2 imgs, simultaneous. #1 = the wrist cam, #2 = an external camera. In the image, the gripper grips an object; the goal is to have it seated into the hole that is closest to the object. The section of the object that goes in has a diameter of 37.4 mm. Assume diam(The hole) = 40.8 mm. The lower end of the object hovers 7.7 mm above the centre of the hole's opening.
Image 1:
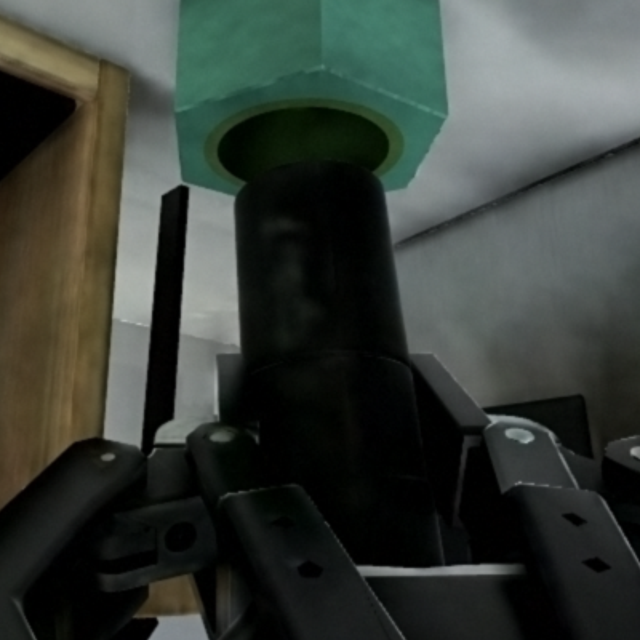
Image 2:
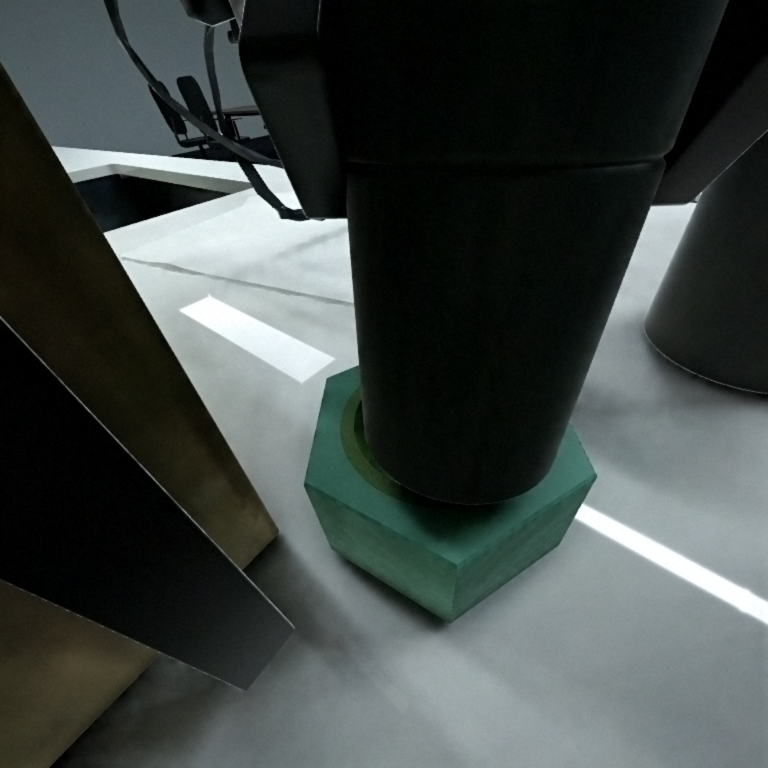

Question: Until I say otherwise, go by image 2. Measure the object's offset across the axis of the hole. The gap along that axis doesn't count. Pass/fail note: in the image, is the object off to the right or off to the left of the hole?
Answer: Off to the right
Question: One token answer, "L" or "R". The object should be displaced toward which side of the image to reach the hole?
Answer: L
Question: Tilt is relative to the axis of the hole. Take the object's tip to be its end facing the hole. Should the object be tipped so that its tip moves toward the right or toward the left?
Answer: Its tip should move toward the right.
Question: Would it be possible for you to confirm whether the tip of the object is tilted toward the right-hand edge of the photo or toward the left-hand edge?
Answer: It is tilted toward the left-hand edge.
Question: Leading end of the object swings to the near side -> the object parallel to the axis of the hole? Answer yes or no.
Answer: no
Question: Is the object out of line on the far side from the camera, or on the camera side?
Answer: On the camera side, 10 mm.
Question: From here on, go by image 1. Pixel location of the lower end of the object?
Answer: (308, 201)
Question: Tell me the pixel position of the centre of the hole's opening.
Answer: (302, 153)
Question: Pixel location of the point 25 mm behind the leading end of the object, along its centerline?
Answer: (317, 292)
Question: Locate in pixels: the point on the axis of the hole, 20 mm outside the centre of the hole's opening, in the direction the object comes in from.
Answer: (302, 230)
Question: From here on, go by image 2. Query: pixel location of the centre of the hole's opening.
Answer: (438, 416)
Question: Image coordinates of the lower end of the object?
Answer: (456, 427)
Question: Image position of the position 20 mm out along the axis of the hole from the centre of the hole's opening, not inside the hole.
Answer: (439, 349)
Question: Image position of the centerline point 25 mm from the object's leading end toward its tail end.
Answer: (470, 313)
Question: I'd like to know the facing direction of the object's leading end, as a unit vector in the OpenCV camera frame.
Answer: [0.03, 0.81, 0.58]
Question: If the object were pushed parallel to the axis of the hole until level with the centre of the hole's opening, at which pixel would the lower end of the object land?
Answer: (454, 450)
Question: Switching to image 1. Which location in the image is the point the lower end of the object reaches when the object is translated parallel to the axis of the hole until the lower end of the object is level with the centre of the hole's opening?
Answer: (307, 173)
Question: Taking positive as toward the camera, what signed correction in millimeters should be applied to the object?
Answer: +10 mm
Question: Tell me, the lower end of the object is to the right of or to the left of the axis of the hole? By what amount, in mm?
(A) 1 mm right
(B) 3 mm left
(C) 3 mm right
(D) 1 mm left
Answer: A
